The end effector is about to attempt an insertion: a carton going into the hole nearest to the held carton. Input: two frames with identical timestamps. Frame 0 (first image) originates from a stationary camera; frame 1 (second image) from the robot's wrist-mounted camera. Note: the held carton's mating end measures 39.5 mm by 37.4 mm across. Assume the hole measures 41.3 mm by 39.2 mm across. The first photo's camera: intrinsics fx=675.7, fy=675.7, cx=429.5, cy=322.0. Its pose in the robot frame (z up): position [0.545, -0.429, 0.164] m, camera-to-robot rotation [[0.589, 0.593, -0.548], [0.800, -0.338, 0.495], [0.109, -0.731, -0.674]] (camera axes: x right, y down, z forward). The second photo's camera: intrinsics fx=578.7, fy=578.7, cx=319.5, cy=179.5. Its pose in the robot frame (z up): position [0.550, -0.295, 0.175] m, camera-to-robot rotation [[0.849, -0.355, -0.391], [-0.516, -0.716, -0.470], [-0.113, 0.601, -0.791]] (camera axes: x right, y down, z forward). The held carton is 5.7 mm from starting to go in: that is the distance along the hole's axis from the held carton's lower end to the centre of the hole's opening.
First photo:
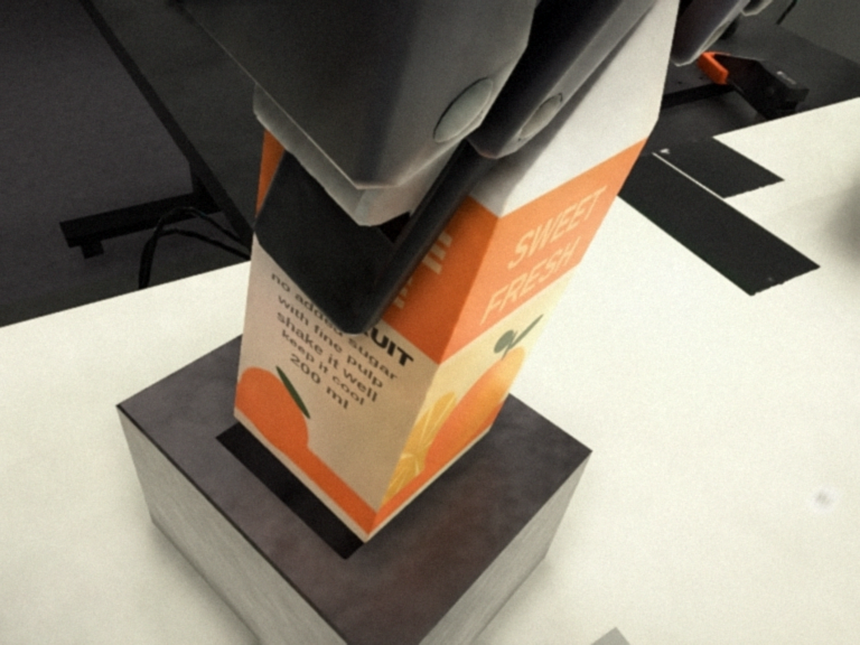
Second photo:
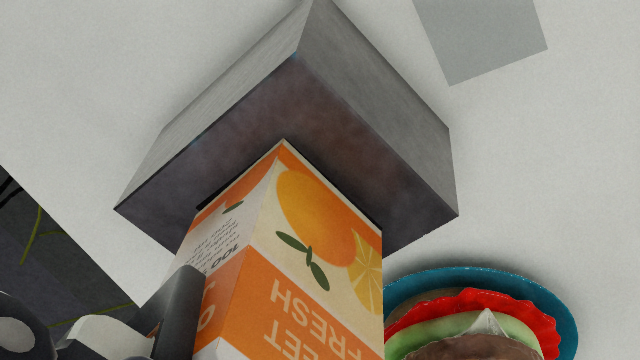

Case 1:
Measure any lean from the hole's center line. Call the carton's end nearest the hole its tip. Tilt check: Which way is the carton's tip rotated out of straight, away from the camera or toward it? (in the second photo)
The tip is rotated 8° away from the camera.

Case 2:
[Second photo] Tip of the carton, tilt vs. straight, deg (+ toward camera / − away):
-8°

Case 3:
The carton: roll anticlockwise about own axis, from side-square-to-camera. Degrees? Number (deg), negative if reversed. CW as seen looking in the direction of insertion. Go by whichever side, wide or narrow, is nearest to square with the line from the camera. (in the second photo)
-33

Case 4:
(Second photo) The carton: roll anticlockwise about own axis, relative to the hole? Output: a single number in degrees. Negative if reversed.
1

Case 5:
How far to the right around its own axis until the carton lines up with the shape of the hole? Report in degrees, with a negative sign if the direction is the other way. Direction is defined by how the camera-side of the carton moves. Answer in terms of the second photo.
1

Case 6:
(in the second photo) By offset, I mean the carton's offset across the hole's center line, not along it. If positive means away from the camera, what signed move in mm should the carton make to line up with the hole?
+3.1 mm

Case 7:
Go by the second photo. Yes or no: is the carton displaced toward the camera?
Yes

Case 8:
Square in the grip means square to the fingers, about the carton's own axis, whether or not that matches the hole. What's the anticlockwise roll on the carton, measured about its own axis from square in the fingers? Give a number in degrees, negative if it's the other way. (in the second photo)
-3
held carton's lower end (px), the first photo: [367, 423]
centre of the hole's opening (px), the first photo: [351, 437]
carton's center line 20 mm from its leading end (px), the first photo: [387, 359]
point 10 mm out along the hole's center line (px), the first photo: [353, 406]
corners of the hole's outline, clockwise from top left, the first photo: [214, 437], [357, 343], [481, 436], [344, 561]
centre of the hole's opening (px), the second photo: [288, 218]
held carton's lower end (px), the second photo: [287, 223]
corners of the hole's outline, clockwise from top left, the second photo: [194, 207], [284, 137], [384, 229], [291, 284]
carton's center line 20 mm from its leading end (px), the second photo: [277, 266]
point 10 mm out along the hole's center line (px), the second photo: [282, 241]
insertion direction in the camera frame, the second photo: [0.11, -0.60, 0.79]
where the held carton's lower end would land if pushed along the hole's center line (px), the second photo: [290, 210]
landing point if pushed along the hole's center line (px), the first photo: [365, 440]

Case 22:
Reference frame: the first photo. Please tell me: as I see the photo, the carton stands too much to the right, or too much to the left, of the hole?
Too much to the right

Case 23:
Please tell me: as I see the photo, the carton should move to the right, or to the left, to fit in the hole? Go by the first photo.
To the left
